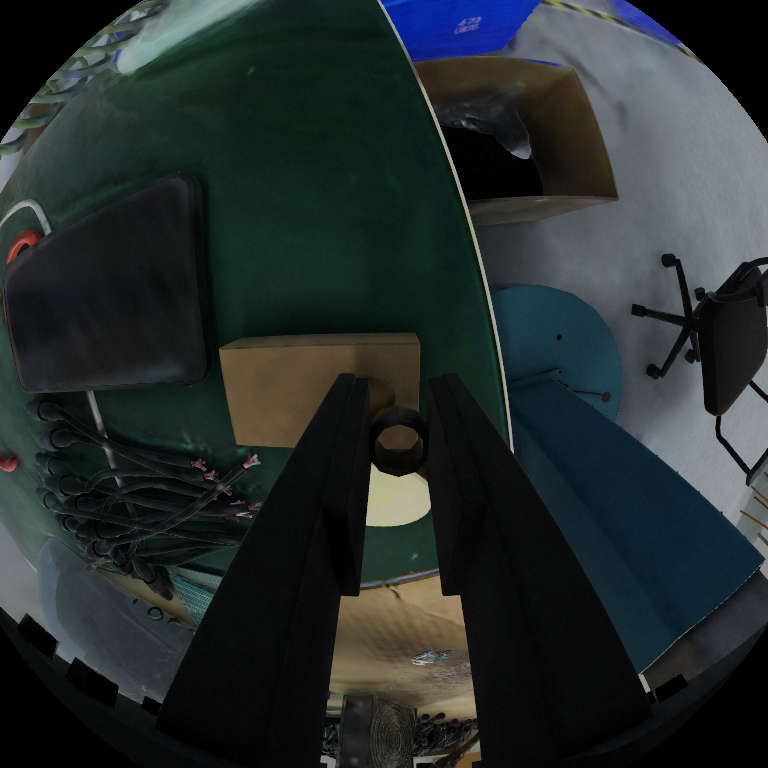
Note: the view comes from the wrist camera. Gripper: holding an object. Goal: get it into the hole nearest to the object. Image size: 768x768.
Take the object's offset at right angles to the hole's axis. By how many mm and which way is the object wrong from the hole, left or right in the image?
8.9 mm right
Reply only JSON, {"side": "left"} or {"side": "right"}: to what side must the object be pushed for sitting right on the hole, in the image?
{"side": "left"}
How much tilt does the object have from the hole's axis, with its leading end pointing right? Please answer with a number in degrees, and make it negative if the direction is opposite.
1
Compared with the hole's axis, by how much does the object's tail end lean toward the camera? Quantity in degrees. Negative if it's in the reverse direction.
9
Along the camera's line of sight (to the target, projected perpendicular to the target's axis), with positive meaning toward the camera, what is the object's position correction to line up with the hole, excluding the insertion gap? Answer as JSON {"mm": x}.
{"mm": 2.9}
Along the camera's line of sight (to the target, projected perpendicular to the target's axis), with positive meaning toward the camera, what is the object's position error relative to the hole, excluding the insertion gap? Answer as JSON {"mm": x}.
{"mm": -2.9}
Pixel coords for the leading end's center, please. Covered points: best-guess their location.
[398, 432]
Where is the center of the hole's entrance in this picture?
[366, 402]
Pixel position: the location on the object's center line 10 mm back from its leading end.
[398, 446]
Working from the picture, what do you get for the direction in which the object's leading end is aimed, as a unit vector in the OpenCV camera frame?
[0.03, -0.17, 0.98]
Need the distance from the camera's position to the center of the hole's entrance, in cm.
9.0 cm
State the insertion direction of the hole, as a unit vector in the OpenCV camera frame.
[0.01, -0.33, 0.94]
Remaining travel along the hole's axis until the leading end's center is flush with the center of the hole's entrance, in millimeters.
12.0 mm
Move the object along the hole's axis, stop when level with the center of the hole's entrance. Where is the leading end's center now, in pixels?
[396, 413]
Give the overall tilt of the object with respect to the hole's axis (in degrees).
9°
